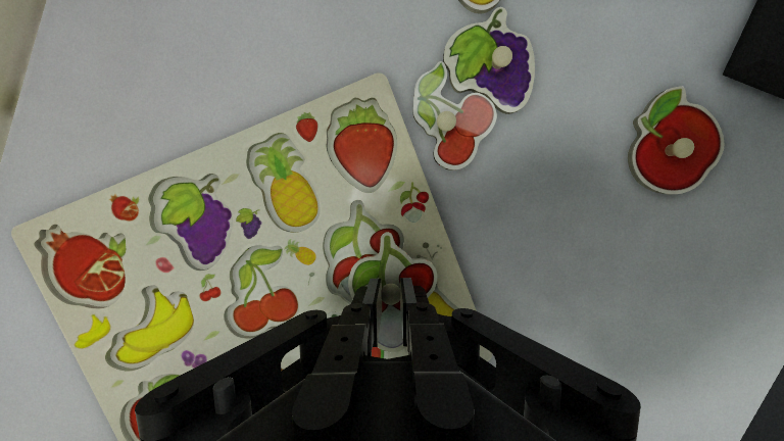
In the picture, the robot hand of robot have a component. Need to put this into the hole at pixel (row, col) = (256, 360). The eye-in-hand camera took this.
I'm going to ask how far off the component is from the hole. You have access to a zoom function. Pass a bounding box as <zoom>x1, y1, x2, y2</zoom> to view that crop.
<zoom>220, 121, 540, 441</zoom>
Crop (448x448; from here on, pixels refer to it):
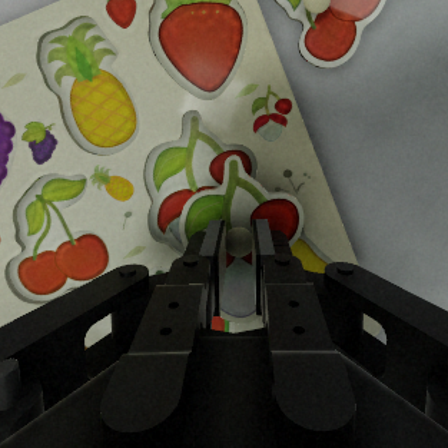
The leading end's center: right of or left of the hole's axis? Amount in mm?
right, 26 mm
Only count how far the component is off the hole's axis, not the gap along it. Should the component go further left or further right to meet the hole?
left
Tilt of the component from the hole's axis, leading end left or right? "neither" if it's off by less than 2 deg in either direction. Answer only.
neither
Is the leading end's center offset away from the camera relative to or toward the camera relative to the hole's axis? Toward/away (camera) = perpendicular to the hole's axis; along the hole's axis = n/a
away
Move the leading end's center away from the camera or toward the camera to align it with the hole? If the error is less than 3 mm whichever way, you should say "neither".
toward
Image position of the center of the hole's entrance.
[195, 189]
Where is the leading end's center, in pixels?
[236, 239]
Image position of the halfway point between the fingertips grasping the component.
[238, 247]
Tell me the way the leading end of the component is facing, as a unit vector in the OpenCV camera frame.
[0.01, -0.07, 1.00]
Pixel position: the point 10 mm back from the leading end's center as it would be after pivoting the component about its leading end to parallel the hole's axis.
[235, 247]
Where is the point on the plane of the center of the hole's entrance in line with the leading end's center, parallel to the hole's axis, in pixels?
[237, 226]
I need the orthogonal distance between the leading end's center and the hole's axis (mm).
29 mm
